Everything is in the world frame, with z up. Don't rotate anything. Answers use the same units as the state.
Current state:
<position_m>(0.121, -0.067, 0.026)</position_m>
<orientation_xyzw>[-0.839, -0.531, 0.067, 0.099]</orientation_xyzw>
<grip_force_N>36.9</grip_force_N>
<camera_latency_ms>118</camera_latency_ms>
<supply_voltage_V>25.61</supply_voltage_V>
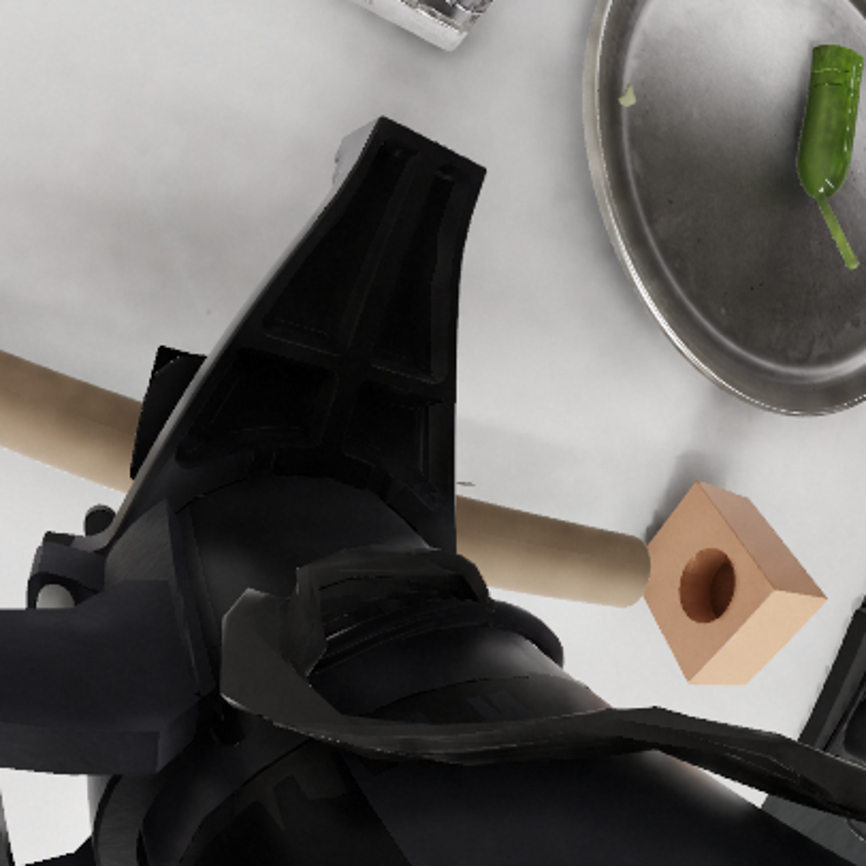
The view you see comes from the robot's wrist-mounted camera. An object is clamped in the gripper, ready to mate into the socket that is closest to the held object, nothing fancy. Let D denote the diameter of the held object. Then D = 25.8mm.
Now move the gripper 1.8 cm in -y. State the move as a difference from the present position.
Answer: (0.000, -0.018, 0.000)
